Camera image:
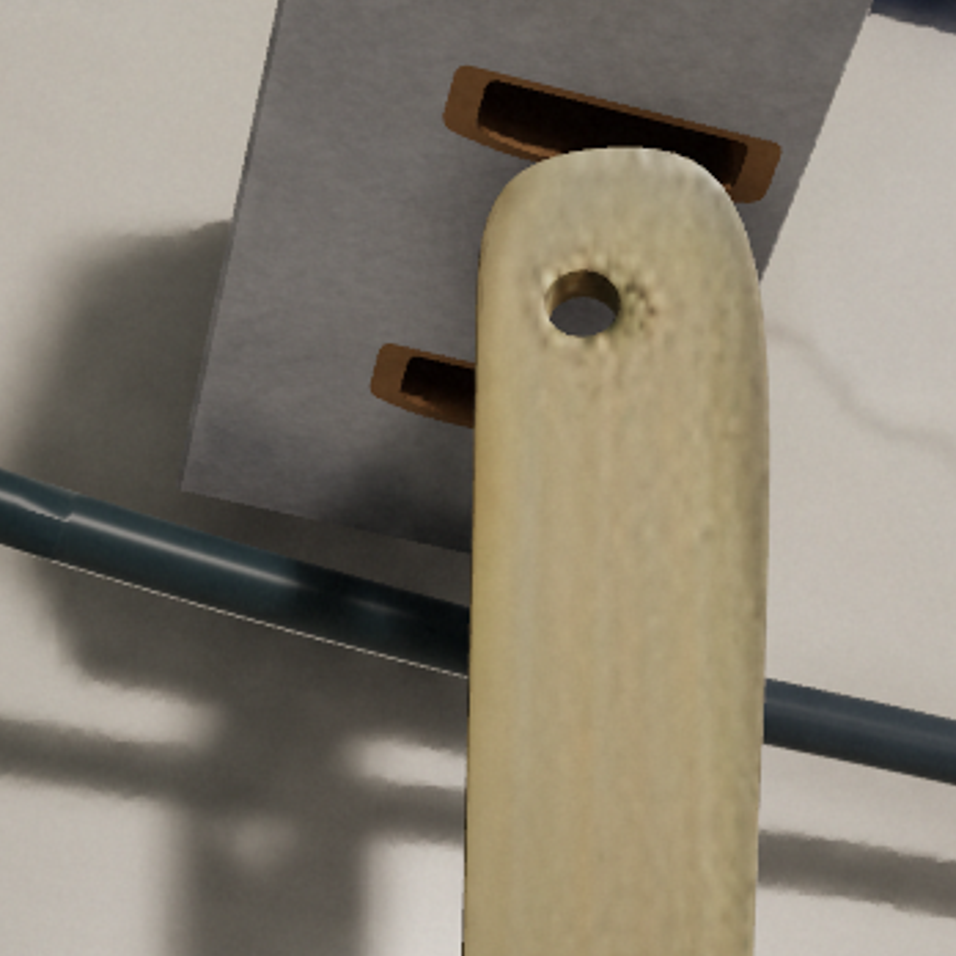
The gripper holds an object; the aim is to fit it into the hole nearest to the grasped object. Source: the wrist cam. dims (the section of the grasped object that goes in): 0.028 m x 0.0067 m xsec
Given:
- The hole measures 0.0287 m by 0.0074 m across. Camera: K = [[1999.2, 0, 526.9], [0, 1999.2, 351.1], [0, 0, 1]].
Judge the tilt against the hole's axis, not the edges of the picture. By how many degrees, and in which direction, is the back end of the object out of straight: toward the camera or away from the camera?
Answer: 30°, away from the camera

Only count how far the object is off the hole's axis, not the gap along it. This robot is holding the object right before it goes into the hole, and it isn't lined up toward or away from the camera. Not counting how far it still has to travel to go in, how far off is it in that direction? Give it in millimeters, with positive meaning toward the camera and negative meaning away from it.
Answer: +2.5 mm

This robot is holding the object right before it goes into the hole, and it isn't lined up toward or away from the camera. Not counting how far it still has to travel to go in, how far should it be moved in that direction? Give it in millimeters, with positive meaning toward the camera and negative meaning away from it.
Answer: -2.5 mm

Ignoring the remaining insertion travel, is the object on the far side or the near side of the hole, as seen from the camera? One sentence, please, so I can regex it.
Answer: It is on the near side.

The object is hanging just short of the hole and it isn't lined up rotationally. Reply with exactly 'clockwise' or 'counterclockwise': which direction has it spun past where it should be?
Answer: counterclockwise

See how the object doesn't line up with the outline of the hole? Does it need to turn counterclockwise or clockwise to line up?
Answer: clockwise

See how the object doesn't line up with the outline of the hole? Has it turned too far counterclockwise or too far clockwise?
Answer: counterclockwise
